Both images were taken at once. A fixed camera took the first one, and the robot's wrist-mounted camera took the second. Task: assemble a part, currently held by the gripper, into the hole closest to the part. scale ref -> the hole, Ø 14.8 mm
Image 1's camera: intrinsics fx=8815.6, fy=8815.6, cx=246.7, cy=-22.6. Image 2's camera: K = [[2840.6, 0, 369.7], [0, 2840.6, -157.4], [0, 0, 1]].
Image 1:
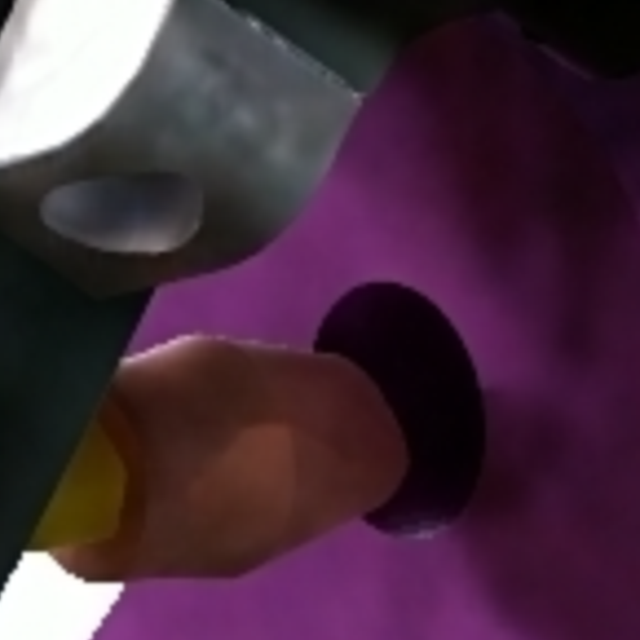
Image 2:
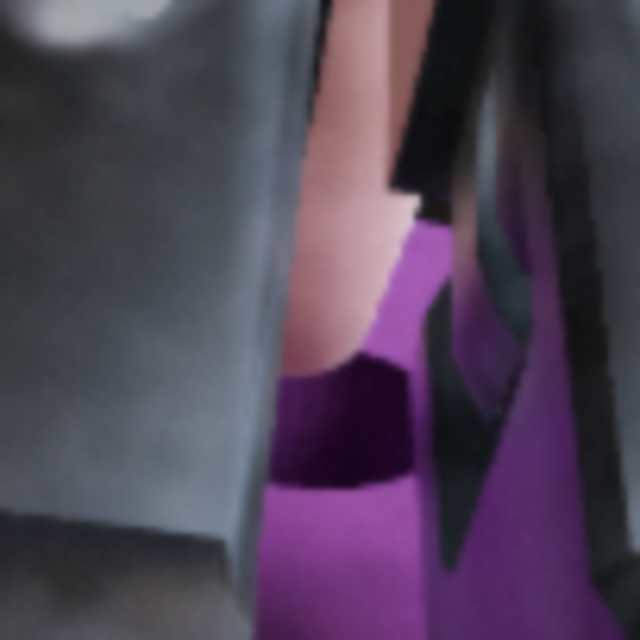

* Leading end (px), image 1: (379, 426)
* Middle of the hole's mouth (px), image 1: (395, 410)
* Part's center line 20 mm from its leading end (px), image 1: (112, 474)
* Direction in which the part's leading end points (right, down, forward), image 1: [0.74, -0.10, 0.66]
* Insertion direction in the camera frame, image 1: [0.74, -0.12, 0.66]
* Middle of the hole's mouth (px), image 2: (298, 410)
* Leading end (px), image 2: (270, 354)
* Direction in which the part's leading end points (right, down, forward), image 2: [-0.11, 0.95, 0.30]
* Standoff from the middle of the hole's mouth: 2.7 mm
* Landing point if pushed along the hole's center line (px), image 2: (264, 405)
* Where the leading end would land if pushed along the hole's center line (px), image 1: (414, 419)

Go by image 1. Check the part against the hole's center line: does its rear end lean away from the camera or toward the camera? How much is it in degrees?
0°

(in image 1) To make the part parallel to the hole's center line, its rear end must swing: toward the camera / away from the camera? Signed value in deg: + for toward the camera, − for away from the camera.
0

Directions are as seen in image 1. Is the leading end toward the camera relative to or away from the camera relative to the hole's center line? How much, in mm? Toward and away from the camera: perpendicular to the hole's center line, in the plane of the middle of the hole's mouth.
Toward, 1.4 mm

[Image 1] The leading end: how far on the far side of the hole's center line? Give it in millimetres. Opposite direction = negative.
-1.4

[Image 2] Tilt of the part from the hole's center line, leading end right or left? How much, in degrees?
0°

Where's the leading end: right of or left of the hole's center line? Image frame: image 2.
Left

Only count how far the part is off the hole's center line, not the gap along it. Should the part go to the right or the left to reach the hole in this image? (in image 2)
The right
